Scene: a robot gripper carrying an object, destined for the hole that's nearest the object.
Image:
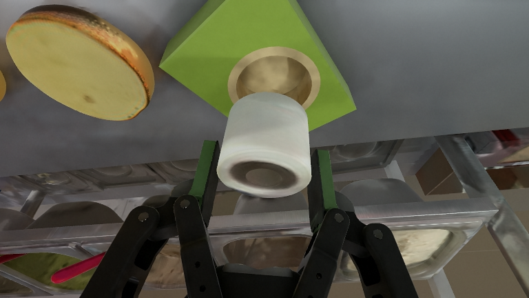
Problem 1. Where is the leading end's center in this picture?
(267, 122)
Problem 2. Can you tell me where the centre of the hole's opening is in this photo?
(273, 89)
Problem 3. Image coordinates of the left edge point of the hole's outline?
(236, 92)
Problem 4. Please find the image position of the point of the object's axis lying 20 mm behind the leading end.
(266, 143)
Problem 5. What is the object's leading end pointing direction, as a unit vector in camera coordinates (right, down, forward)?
[0.07, -0.80, 0.60]
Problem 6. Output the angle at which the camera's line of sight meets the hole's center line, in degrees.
40
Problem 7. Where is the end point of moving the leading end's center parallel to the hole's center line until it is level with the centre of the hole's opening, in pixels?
(266, 89)
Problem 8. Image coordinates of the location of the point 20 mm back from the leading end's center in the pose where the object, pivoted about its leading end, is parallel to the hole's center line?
(269, 144)
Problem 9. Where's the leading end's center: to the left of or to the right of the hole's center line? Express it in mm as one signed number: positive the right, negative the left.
-6.4
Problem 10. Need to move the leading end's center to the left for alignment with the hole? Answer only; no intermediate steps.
No
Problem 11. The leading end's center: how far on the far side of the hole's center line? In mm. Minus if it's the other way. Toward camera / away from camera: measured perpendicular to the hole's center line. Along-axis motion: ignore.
-1.0
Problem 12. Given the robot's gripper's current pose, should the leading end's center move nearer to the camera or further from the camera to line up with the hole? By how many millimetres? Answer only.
1.0 mm further
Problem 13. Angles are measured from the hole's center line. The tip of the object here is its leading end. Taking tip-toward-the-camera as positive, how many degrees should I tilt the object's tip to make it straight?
2 degrees
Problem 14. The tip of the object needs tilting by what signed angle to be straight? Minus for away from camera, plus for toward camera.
+2°
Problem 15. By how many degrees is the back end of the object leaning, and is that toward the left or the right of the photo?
5°, toward the left.
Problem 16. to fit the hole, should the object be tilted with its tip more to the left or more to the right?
left
